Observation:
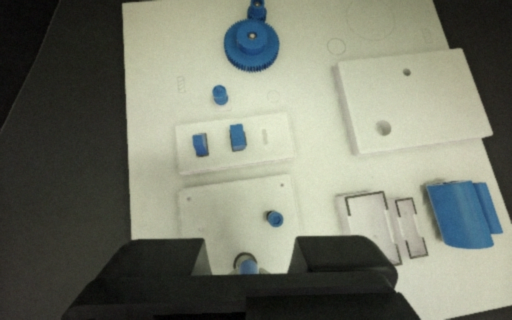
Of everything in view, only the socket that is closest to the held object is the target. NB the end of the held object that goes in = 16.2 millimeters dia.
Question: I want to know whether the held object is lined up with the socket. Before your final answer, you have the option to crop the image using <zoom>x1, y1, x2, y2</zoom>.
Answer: <zoom>210, 220, 310, 320</zoom>
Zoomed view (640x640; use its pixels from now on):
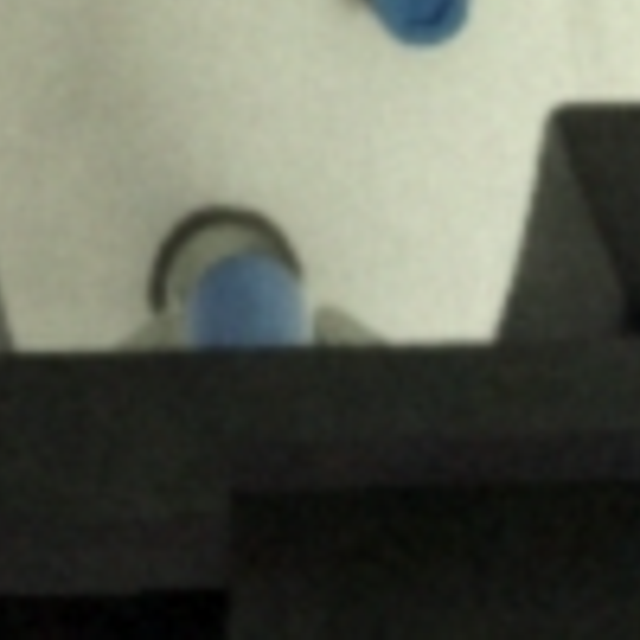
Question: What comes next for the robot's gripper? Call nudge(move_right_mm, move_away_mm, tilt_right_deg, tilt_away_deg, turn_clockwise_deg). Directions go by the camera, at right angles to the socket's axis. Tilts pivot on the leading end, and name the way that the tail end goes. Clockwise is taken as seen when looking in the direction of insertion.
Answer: nudge(-2.6, 0.2, 1, 0, 0)
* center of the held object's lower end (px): [246, 315]
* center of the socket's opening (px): [227, 289]
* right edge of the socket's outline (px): [287, 286]
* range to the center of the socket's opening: 20.4 cm
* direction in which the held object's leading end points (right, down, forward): [-0.04, 0.18, 0.98]
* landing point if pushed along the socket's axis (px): [245, 287]
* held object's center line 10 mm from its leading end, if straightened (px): [247, 344]
